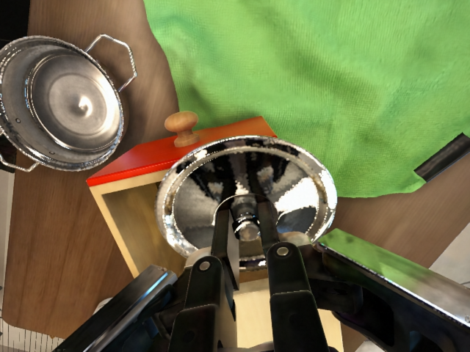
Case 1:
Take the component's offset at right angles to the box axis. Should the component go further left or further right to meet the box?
left

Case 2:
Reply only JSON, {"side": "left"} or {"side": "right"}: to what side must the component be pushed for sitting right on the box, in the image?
{"side": "left"}

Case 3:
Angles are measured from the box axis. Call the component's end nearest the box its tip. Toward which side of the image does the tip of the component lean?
Left

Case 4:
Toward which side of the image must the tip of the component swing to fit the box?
Right

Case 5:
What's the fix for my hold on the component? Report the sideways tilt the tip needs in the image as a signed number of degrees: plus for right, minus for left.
3°

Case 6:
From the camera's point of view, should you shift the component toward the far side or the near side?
The far side

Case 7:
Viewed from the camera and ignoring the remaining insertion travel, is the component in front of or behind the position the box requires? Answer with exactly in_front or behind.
in_front

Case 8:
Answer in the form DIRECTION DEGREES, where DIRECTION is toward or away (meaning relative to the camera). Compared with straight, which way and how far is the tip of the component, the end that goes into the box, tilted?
toward 13
